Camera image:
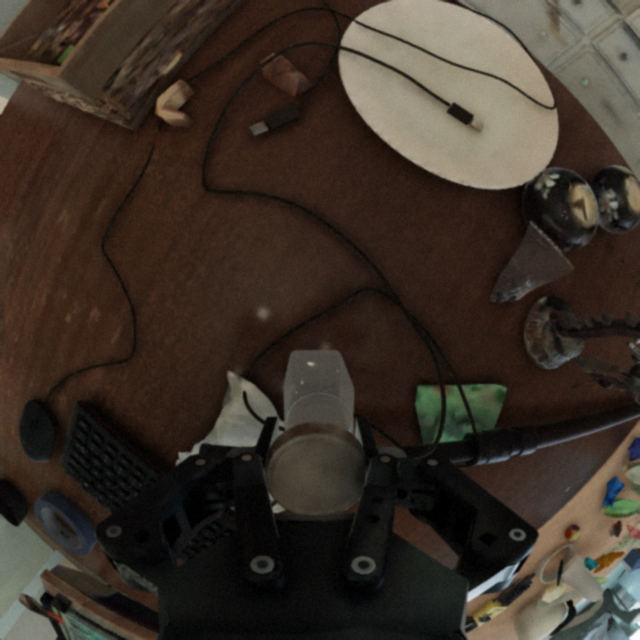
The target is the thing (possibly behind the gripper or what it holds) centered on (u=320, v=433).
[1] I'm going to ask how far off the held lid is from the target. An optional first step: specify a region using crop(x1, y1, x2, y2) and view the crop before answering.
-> crop(220, 350, 380, 510)
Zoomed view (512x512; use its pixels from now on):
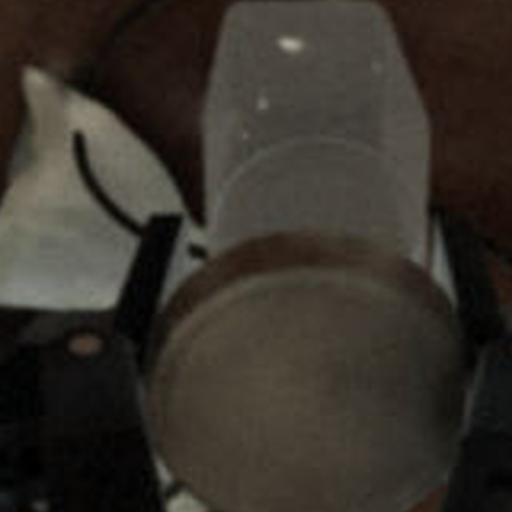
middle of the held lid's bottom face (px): [308, 373]
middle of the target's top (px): [320, 268]
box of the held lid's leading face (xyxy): [149, 228, 469, 497]
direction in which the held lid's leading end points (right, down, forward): [-0.01, -0.07, 1.00]
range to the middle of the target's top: 17.1 cm
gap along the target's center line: 30.8 mm
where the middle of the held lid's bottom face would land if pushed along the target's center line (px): [308, 269]
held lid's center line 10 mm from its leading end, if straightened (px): [309, 416]
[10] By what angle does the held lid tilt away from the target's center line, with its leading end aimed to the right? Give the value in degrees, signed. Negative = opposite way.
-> 0
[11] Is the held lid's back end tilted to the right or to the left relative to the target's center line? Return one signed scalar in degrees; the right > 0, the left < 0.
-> 0
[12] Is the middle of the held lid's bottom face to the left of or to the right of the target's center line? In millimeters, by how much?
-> 2.1 mm left
